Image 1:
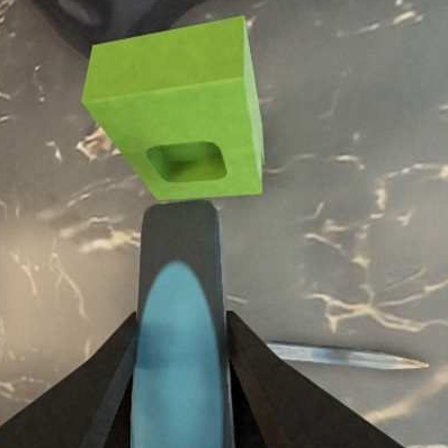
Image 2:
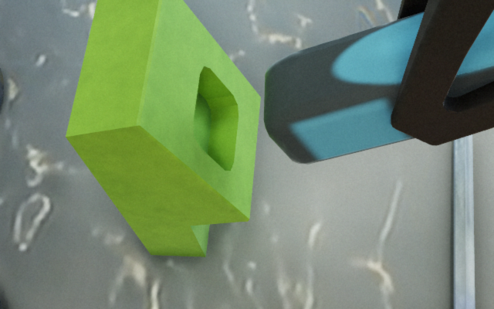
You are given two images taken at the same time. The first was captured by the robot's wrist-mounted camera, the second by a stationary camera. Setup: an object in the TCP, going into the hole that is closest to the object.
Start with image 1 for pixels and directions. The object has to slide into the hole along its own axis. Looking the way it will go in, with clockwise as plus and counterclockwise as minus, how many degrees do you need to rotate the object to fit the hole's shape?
-4°
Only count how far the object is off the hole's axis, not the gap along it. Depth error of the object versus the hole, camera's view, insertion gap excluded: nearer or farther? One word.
farther
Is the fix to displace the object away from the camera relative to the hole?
No
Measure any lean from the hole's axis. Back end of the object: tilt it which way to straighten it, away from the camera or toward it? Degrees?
Away from the camera, 6°
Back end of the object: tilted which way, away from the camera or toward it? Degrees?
Toward the camera, 6°
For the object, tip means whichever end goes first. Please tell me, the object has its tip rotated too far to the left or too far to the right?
Too far to the left.
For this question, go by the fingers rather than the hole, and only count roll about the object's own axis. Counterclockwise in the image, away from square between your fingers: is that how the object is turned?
Yes
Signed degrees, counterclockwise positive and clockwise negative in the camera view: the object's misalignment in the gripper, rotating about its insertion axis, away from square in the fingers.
12°
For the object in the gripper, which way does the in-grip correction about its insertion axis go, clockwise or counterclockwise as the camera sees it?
clockwise
